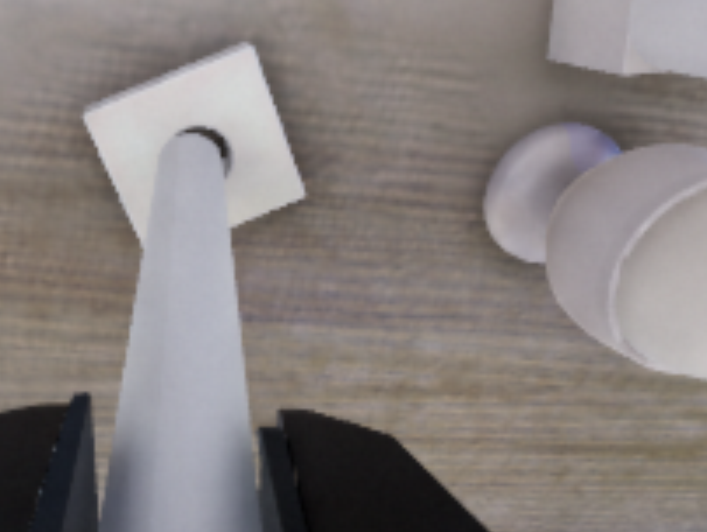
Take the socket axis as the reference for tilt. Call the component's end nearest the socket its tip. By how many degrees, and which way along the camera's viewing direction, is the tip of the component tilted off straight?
1.5° toward the camera
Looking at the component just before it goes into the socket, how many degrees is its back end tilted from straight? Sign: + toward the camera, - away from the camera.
-1.5°
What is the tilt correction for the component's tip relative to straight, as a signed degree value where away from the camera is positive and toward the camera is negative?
+1.5°
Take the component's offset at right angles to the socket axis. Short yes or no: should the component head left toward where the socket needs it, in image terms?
No
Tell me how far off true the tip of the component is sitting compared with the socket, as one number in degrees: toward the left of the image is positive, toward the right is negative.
-7.5°
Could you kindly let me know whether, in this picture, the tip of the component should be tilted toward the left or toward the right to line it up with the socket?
The tip should be tilted toward the left.
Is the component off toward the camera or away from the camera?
toward the camera
